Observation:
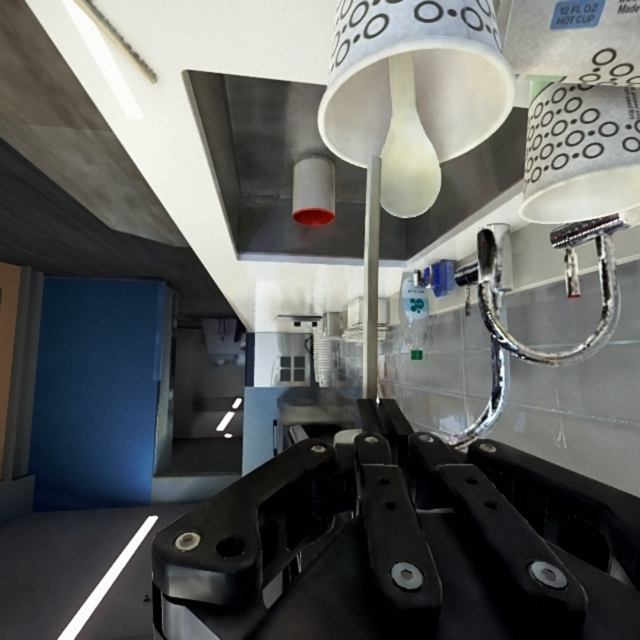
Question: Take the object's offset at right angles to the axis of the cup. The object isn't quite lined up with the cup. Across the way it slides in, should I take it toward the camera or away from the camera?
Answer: toward
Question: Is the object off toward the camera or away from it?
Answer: away
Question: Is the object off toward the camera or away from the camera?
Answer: away from the camera
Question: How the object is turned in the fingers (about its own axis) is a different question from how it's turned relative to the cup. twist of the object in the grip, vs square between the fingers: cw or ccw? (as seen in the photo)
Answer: cw
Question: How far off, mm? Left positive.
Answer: 17.5 mm
